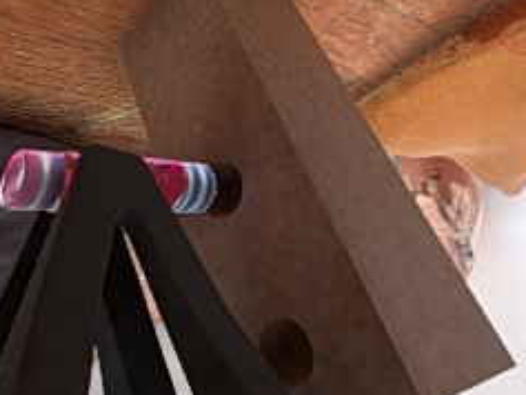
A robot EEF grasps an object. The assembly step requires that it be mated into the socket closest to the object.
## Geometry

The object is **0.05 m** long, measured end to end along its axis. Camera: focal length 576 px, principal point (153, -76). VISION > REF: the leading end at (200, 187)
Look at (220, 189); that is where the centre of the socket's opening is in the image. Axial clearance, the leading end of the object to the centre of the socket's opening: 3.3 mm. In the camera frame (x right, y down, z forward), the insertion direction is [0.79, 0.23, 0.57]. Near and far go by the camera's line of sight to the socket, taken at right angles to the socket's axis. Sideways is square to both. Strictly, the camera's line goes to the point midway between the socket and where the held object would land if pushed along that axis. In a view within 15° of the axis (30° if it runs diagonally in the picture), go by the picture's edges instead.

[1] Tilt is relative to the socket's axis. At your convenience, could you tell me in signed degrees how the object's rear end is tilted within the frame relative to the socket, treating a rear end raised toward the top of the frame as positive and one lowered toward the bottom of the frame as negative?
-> +3°
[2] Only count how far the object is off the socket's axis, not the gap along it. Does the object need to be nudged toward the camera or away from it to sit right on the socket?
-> Toward it
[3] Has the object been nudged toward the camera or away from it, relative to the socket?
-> Away from it
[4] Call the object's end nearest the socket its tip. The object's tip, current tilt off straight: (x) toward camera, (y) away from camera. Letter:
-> x
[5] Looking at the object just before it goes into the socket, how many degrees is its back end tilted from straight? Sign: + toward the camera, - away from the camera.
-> -2°
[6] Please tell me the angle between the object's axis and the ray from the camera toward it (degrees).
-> 49
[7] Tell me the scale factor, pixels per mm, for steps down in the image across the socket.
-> 4.5
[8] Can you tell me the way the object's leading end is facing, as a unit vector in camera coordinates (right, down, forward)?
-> [0.81, 0.27, 0.52]
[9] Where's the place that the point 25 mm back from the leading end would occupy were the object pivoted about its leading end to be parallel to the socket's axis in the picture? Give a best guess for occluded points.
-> (117, 190)
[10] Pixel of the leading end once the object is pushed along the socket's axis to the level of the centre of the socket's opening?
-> (210, 187)
